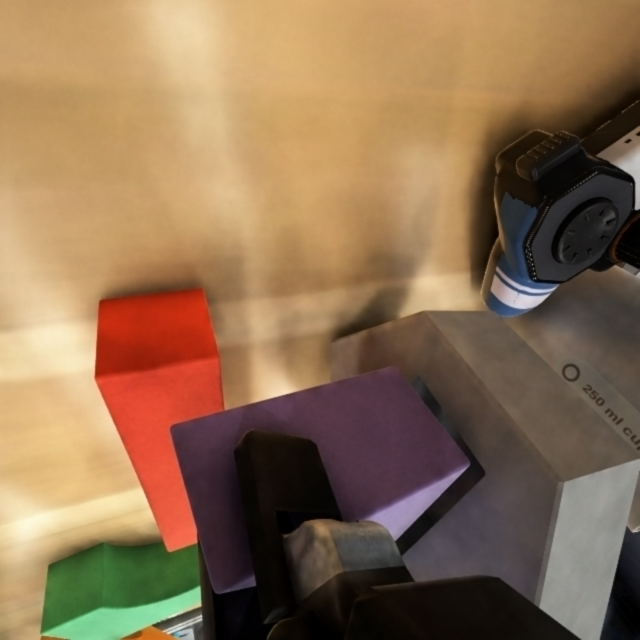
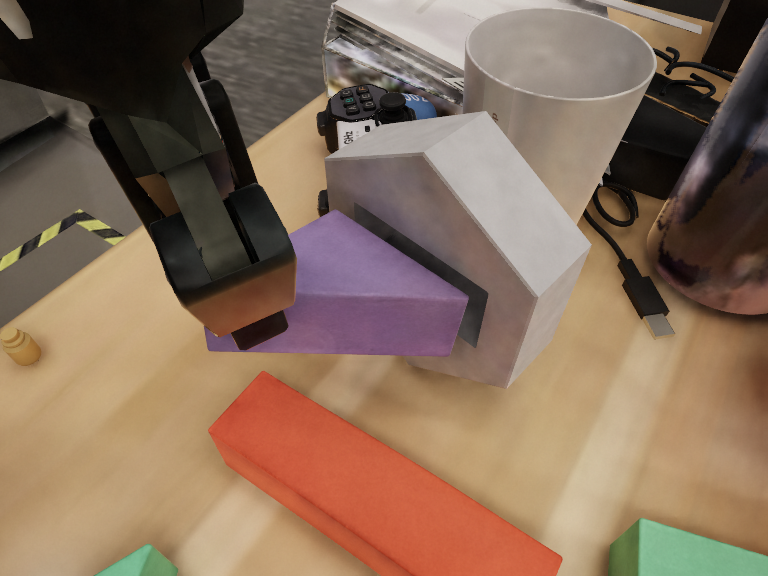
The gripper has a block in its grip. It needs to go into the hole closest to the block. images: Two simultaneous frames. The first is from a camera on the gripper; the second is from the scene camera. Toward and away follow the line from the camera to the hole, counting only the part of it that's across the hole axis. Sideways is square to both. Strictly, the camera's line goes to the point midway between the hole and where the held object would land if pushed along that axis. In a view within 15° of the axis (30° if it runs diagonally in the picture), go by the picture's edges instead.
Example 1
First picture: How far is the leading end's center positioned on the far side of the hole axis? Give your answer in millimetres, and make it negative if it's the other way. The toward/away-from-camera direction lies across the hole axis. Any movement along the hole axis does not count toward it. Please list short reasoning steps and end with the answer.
The first picture: leading end at (388, 467), hole at (401, 478)
The second picture: leading end at (393, 280), hole at (414, 274)
Let g be the gap along the axis, d the offset away from the first picture's camera, and s the offset downward in the first picture
s ≈ -4.6 mm
In the first picture it looks 3.7 mm out along the axis: 0.82 g + 0.57 d + 0.01 s = 3.7
In the second picture it looks -3.8 mm across the axis (down is positive): 0.99 d - 0.1 s = -3.8
Solving: g = 7.6 mm, d = -4.3 mm
Answer: -4.3
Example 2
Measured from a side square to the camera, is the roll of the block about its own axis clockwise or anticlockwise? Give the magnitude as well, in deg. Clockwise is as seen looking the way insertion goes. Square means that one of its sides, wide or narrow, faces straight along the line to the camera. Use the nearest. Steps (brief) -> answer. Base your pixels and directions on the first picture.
Across its leading end, its midline runs from (361, 425) to (419, 517)
Square to the camera, that would run from (366, 419) to (412, 522)
So it's rolled about 17° anticlockwise
Answer: 17° anticlockwise
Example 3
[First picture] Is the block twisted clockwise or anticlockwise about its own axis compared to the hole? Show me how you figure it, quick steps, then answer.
Across its leading end, its midline runs from (361, 425) to (419, 517)
Matched to the hole, that would run from (360, 426) to (420, 517)
So it's rolled about 2° clockwise
Answer: Clockwise
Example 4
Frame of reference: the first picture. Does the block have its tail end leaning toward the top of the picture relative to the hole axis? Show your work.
Leading end at (388, 467)
50 mm back along its center line: (263, 522)
If it were straight, that would be at (258, 495)
The difference has a component of 26.9 px toward the bottom of the picture
At about 3.53 px/mm, that's 26.9 / 3.53 = 7.6 mm
Its tail end leans asin(7.6 / 50) = 9° that way, so its leading end points toward the top of the picture
Answer: No
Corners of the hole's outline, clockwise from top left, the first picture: (418, 373), (486, 473), (386, 571), (349, 481)
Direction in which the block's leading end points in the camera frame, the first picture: [0.85, -0.14, 0.50]
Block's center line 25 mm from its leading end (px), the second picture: (355, 309)
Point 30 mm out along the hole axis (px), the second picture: (366, 313)
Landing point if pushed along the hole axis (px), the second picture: (404, 271)
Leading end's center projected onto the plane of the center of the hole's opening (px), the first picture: (404, 464)
